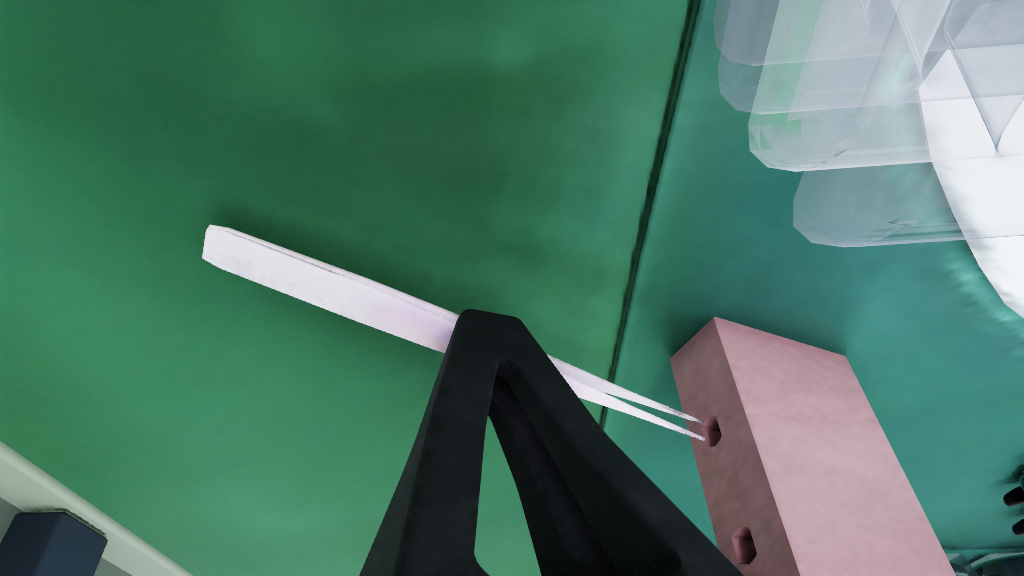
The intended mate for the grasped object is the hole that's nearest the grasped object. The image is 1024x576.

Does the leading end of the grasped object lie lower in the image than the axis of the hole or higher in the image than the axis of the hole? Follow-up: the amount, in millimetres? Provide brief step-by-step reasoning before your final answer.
Leading end at (702, 430), hole at (711, 431)
Gap along the axis ≈ 2.2 mm
Pushed straight in, it lands at (709, 432)
Its miss has a component of 0.6 px down in the image
Scale that way ≈ 4.04 px/mm
Offset = 0.6 / 4.04 = 0.1 mm
Answer: 0.1 mm lower
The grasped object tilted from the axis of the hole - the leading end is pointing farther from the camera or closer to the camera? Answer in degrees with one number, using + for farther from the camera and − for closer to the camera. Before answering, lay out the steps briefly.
If it were straight, the grasped object would be seen about 51° from end-on
It's seen about 55° from end-on
Its back end leans 55 - 51 = 4° farther from the camera, so its leading end points closer to the camera
Answer: -4
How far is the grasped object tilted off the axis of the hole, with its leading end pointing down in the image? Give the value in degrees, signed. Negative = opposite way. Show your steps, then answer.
Leading end at (702, 430)
50 mm back along its center line: (524, 362)
If it were straight, that would be at (521, 389)
The difference has a component of 27.2 px up in the image
At about 4.44 px/mm, that's 27.2 / 4.44 = 6.1 mm
Its back end leans asin(6.1 / 50) = 7° that way, so its leading end points down in the image
Answer: 7
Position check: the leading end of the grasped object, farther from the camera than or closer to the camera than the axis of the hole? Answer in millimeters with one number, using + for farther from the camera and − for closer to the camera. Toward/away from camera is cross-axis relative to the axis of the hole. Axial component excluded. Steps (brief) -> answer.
Leading end at (702, 430), hole at (711, 431)
Gap along the axis ≈ 2.2 mm
Pushed straight in, it lands at (709, 432)
Its miss has a component of 1.7 px farther from the camera
Scale that way ≈ 2.69 px/mm
Offset = 1.7 / 2.69 = 0.6 mm
Answer: 0.6
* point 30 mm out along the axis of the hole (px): (608, 408)
